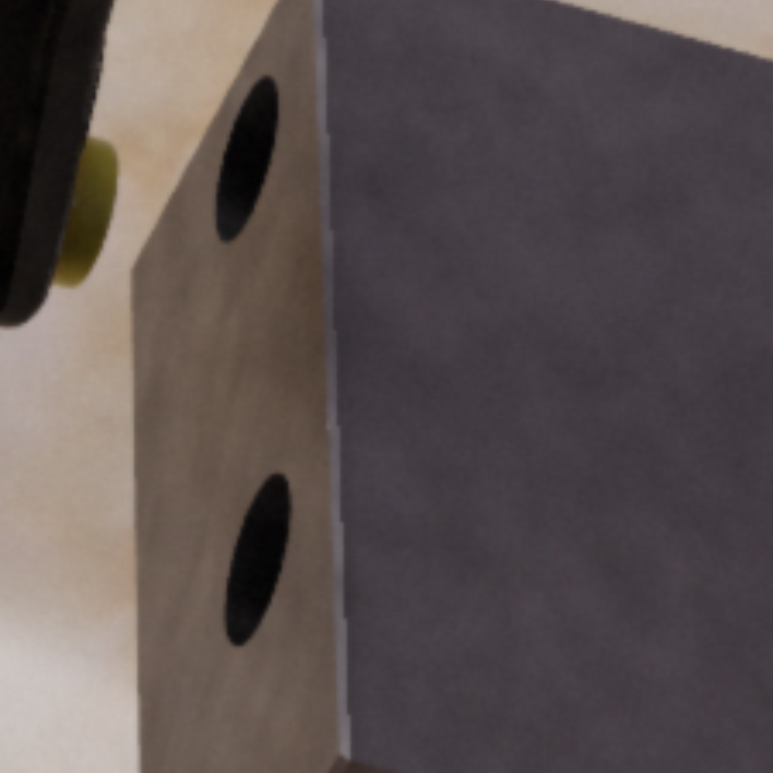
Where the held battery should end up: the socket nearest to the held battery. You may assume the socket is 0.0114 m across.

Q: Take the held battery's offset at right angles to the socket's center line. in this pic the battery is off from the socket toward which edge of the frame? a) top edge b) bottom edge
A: b

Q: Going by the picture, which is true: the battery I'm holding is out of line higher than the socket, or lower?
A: lower

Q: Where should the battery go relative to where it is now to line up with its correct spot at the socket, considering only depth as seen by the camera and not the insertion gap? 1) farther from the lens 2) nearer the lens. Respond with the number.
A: 1

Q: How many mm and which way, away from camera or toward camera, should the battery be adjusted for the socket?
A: 3.3 mm away from the camera.

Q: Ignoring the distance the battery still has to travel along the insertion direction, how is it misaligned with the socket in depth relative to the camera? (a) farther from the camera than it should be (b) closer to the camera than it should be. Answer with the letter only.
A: b
